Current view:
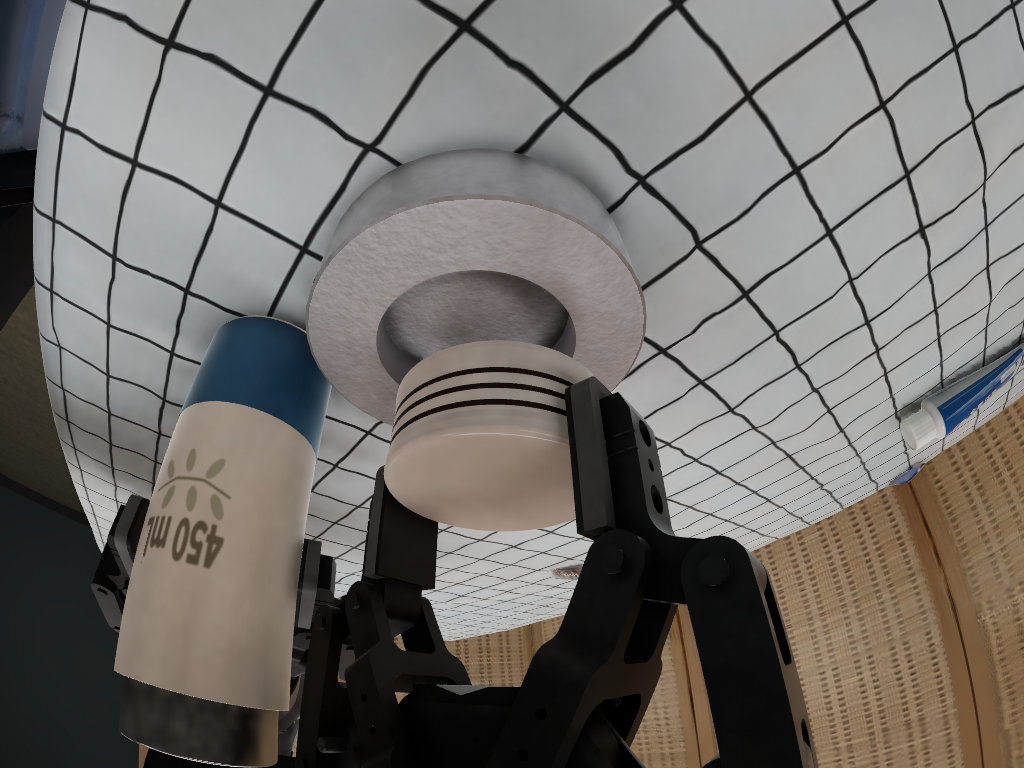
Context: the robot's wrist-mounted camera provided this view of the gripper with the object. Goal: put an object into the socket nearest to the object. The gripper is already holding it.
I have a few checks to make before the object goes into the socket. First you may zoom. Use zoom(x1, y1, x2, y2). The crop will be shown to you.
zoom(290, 170, 700, 580)
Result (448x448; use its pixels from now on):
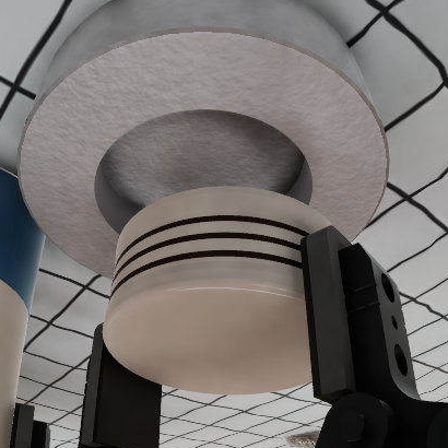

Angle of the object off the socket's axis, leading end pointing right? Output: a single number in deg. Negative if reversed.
4

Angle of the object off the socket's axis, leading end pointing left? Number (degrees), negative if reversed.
-4

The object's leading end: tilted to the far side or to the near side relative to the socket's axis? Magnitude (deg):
0°

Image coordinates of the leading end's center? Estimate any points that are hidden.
(230, 264)

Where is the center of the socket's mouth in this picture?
(203, 197)

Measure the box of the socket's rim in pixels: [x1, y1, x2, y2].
[94, 110, 312, 260]

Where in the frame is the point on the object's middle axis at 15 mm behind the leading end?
(229, 311)

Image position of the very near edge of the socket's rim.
(199, 109)

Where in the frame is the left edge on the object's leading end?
(118, 262)

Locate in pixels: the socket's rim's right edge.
(311, 194)

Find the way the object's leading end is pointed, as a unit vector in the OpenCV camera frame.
[0.00, -0.78, 0.62]

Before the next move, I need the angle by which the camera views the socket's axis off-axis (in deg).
47

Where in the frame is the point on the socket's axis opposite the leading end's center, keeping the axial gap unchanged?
(204, 264)

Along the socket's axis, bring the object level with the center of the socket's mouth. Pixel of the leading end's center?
(226, 198)

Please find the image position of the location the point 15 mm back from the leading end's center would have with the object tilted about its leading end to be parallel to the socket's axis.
(232, 311)
